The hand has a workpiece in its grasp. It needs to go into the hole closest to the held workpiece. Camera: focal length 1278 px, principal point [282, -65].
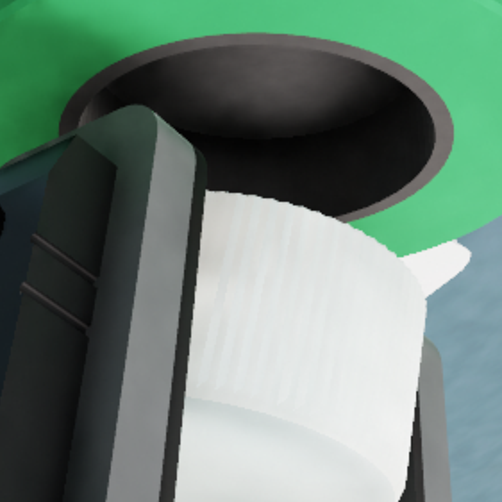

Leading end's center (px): [250, 280]
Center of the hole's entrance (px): [256, 145]
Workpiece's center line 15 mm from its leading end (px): [218, 441]
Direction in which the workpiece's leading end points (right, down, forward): [0.17, -0.74, 0.65]
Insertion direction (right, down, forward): [-0.01, -0.78, 0.63]
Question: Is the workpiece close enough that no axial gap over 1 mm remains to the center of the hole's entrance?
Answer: No
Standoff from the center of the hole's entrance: 12.5 mm
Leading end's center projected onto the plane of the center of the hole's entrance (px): [251, 162]
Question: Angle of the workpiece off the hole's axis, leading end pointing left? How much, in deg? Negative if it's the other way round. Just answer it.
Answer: -10
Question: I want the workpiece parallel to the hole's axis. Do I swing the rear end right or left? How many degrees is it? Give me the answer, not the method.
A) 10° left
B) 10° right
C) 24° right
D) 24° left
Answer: B
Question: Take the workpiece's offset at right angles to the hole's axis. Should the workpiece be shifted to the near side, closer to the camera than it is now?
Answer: Yes
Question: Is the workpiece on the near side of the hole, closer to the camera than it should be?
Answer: No
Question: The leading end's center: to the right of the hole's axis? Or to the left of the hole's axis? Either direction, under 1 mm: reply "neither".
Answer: neither
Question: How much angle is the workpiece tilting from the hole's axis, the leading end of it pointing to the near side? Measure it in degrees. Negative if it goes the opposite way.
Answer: -2
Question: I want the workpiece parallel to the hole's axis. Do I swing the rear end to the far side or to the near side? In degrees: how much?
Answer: Far side, 2°
